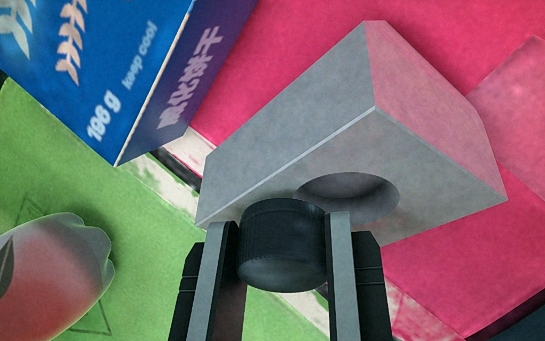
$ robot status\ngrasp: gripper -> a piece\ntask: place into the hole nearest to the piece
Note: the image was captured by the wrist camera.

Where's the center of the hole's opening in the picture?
[345, 202]
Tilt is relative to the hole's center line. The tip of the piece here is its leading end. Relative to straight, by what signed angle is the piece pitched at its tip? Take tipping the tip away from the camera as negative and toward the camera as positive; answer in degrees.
-2.8°
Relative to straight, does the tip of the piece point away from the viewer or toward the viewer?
away
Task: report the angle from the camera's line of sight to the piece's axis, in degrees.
59.9
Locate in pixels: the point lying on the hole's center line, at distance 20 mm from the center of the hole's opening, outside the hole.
[349, 264]
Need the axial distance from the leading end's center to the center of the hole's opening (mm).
4.4
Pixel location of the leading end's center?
[285, 221]
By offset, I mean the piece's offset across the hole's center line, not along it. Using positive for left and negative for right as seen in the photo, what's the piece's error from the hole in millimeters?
+18.4 mm
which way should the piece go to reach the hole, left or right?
right
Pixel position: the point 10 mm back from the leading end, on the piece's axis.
[284, 250]
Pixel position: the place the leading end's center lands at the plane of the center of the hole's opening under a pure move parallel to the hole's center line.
[285, 209]
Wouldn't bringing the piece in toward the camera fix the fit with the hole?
Yes
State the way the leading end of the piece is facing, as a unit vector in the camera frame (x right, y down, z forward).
[0.05, -0.79, 0.61]
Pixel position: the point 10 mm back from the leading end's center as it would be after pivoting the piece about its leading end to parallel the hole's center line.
[284, 251]
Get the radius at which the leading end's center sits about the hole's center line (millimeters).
18.8
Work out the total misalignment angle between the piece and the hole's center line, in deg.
2.8
